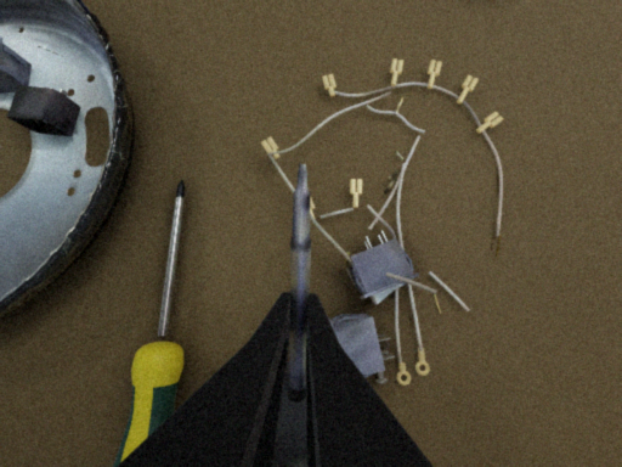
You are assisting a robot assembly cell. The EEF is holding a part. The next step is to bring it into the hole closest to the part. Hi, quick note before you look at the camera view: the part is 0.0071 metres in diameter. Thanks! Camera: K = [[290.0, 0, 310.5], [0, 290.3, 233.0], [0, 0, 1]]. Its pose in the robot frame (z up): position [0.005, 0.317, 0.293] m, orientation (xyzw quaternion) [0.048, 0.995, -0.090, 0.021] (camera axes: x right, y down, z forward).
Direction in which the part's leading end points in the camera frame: [-0.03, 0.91, 0.41]
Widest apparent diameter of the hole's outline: 20 px
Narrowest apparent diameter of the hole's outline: 17 px
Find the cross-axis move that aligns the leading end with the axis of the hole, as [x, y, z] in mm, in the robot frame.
[0.4, 1.5, 2.3]
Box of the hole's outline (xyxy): [287, 384, 306, 402]
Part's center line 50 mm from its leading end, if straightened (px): x=285, y=285
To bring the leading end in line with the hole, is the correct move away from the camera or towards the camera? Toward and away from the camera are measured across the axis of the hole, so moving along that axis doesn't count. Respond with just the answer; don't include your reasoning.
Towards
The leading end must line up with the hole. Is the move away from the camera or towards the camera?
Towards
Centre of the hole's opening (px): x=296, y=393
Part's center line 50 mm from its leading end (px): x=299, y=287
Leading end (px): x=297, y=384
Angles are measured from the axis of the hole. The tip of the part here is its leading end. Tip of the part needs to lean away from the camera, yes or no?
No
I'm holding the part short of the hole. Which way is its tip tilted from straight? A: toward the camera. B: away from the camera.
B
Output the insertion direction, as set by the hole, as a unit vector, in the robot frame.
[0.04, 0.83, -0.55]
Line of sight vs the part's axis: 38.2°
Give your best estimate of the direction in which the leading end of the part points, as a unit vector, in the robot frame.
[0.14, 0.81, -0.56]
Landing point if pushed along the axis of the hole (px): x=298, y=387
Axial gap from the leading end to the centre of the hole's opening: 2.0 mm
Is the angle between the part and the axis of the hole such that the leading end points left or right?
Left
